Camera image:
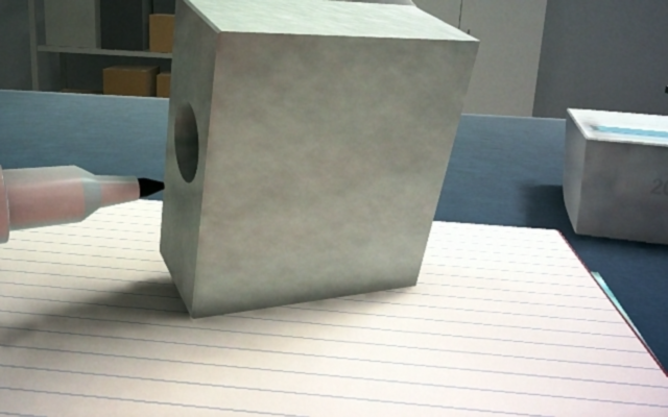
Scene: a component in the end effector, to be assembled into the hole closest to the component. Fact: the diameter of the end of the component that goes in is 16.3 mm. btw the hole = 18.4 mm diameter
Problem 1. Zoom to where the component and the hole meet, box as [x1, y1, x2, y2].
[0, 20, 260, 280]
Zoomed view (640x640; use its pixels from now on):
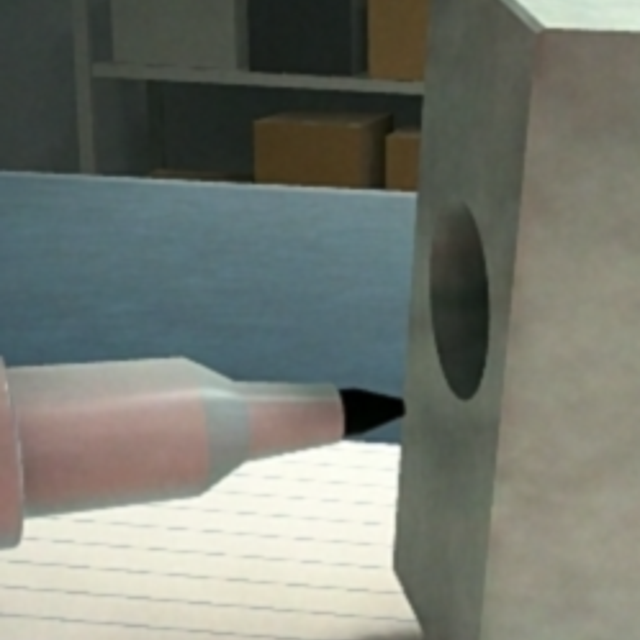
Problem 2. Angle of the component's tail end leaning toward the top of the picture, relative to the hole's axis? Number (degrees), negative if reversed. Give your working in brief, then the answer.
Leading end at [402, 407]
20 mm back along its center line: [164, 429]
If it were straight, that would be at [161, 422]
The difference has a component of 7.2 px toward the bottom of the picture
At about 12.16 px/mm, that's 7.2 / 12.16 = 0.6 mm
Its tail end leans asin(0.6 / 20) = 2° that way, so its leading end points toward the top of the picture
Final answer: -2
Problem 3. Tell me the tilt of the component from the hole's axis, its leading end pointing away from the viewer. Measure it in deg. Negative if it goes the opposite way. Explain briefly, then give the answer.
If it were straight, the component would be seen about 76° from end-on
It's seen about 72° from end-on
Its tail end leans 76 - 72 = 4° toward the viewer, so its leading end points away from the viewer
Final answer: +4
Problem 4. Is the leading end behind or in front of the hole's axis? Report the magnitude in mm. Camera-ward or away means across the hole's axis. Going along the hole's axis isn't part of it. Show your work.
Leading end at [402, 407], hole at [458, 298]
Gap along the axis ≈ 6.3 mm
Pushed straight in, it lands at [472, 403]
Its miss has a component of 7.4 px toward the viewer
Scale that way ≈ 3.24 px/mm
Offset = 7.4 / 3.24 = 2.3 mm
Final answer: in front, 2.3 mm
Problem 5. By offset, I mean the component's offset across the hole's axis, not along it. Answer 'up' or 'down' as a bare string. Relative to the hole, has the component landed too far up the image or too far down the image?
down
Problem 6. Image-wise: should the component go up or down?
Up
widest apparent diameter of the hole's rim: 205 px
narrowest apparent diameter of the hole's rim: 59 px
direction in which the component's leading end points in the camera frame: [0.85, -0.11, 0.52]
